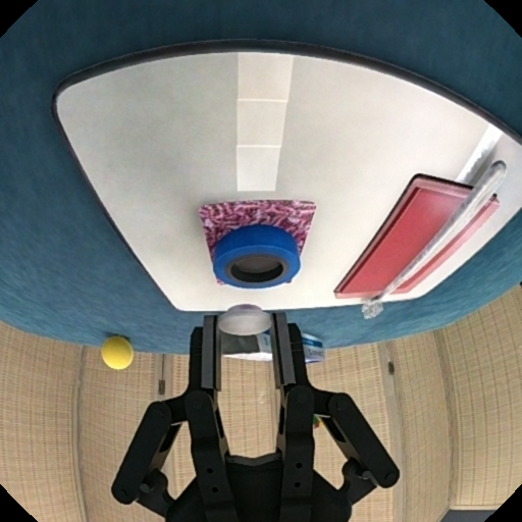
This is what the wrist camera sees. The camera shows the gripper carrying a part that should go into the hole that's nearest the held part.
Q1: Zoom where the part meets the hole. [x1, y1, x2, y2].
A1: [160, 220, 290, 350]
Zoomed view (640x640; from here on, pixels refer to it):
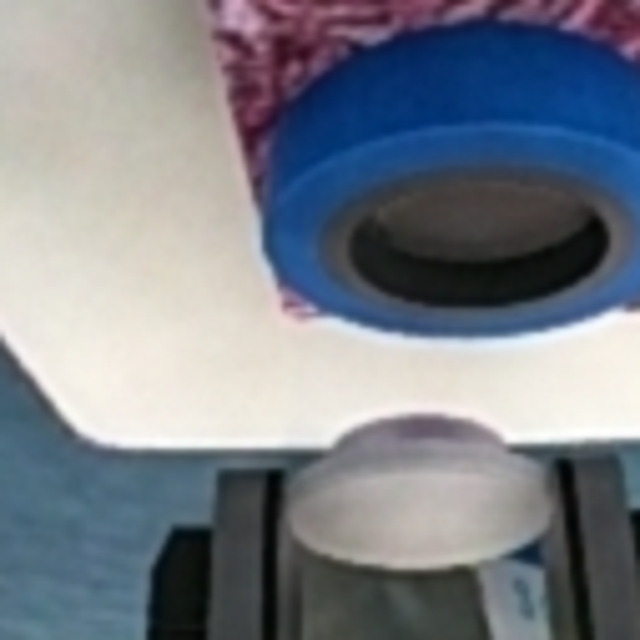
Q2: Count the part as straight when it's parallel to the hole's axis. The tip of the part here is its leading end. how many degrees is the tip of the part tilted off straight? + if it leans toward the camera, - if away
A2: -6°
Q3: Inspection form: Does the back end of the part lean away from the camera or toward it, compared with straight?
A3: The back end leans 6° toward the camera.
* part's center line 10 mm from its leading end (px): (421, 538)
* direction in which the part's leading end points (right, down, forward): [-0.07, -0.80, 0.60]
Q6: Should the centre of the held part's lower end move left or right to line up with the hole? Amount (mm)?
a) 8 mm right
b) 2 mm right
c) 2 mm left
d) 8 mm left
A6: a
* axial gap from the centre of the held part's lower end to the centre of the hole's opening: 23 mm
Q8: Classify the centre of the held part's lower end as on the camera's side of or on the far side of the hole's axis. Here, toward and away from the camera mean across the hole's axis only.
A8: far side
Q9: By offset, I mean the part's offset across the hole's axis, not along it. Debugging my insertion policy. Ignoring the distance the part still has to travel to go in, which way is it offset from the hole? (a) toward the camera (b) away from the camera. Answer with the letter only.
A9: b
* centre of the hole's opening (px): (479, 251)
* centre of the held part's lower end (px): (418, 453)
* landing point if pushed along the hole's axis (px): (414, 269)
